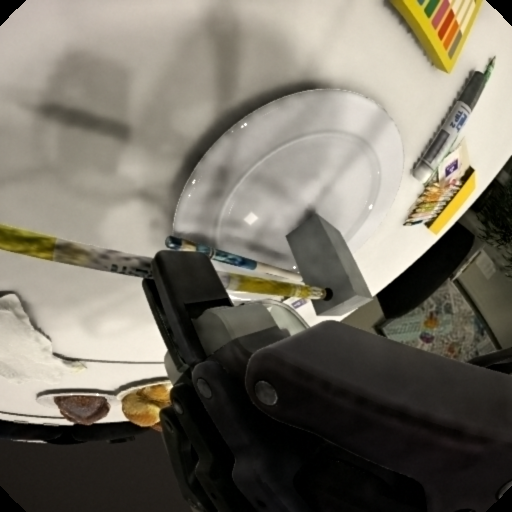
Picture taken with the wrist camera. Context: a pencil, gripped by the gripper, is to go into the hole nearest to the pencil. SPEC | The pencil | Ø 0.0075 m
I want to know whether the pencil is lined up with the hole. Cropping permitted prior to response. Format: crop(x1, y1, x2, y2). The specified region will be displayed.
crop(280, 250, 380, 350)
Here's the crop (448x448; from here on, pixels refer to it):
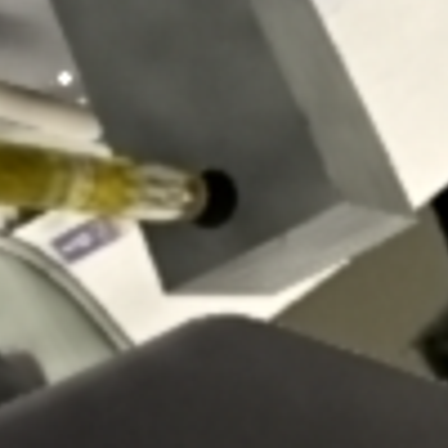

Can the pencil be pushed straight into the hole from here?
No. Tilt the pencil's tail end 2 degrees up in the image and 6 degrees towards the camera, pivoting on its leading end. Then push it straight in.
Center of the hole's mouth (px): (210, 198)
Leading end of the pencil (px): (189, 195)
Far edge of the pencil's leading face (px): (168, 191)
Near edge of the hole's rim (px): (238, 204)
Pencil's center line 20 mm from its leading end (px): (103, 185)
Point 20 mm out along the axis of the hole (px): (146, 186)
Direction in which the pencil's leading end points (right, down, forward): [0.74, 0.19, 0.65]
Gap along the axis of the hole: 7.6 mm
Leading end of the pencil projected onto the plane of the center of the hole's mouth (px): (211, 200)
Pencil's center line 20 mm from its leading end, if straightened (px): (118, 182)
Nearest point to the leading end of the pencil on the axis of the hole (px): (187, 194)
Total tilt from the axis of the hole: 6 degrees
